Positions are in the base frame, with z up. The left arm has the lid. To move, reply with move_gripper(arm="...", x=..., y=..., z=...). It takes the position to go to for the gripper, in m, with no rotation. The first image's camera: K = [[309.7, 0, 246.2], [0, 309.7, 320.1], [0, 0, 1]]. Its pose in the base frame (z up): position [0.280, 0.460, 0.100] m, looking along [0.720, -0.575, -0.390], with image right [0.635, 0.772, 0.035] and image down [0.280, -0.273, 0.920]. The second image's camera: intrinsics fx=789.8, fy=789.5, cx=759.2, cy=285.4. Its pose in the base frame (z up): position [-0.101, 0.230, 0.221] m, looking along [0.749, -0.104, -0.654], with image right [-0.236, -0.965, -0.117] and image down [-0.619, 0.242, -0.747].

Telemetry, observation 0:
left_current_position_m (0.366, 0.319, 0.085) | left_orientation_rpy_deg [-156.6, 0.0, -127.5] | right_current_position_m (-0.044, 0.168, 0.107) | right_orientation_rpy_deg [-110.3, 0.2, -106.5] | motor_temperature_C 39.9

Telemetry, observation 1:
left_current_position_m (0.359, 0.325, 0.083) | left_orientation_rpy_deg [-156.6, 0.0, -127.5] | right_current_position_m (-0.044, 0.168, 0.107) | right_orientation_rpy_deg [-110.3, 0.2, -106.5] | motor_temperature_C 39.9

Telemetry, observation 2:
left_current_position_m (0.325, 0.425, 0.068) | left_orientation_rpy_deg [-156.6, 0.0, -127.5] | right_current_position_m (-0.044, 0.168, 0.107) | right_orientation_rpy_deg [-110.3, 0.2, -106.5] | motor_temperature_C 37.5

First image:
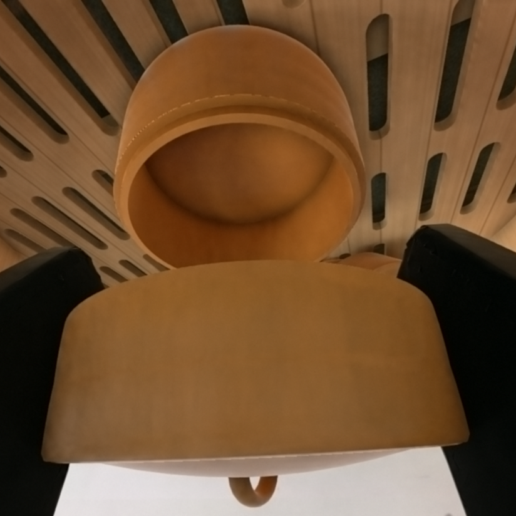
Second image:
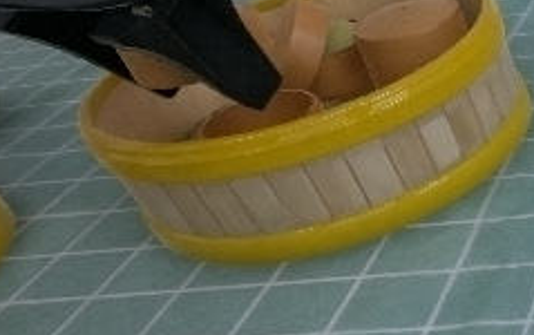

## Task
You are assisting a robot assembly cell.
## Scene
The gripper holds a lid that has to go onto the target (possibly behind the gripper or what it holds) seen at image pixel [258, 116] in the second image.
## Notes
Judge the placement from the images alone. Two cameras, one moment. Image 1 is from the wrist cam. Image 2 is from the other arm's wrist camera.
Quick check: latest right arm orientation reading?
[-110.3, 0.2, -106.5]

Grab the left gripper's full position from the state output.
(0.325, 0.425, 0.068)
